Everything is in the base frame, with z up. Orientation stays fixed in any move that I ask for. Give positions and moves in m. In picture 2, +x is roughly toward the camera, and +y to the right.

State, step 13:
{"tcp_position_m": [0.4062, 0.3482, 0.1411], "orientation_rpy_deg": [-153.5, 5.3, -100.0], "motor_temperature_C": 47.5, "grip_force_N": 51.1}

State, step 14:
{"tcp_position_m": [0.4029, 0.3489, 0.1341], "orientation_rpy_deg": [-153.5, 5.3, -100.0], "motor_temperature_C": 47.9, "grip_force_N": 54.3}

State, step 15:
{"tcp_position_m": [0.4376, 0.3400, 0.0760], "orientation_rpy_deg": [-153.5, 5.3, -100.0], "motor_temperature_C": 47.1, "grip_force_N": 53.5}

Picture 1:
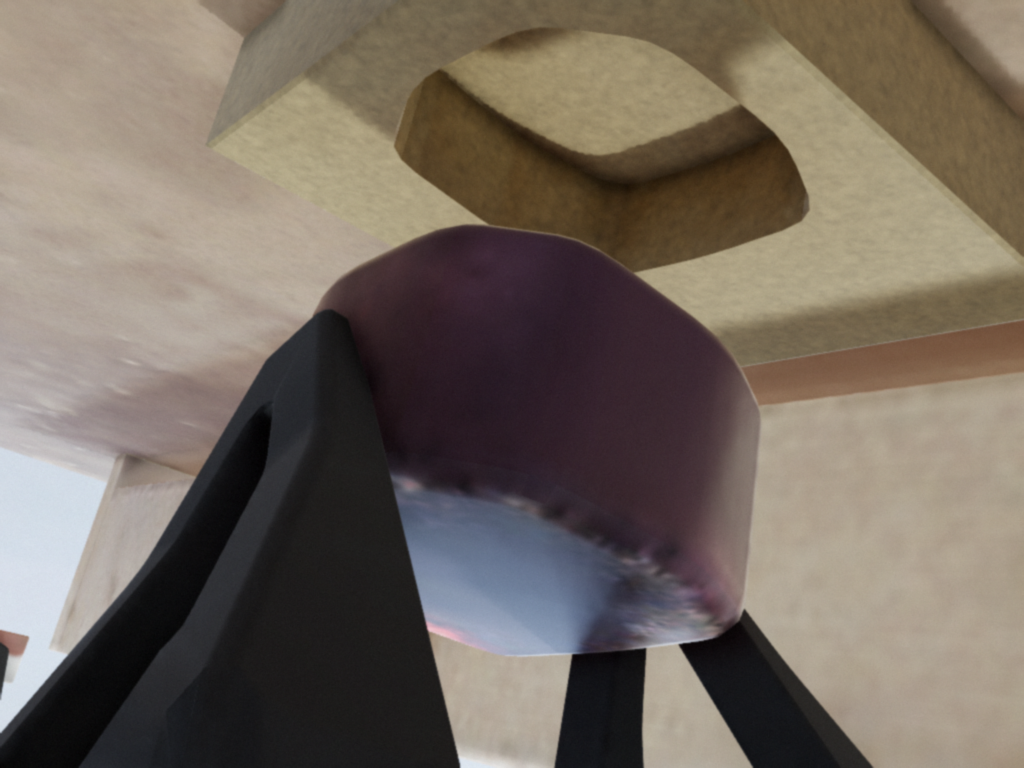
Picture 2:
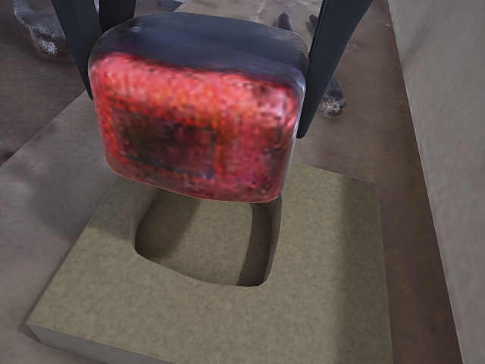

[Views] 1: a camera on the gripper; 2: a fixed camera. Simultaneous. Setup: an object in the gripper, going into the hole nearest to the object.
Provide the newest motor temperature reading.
47.1 C
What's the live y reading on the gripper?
0.3400 m
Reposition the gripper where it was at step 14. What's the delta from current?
[-0.0347, 0.0089, 0.0581]
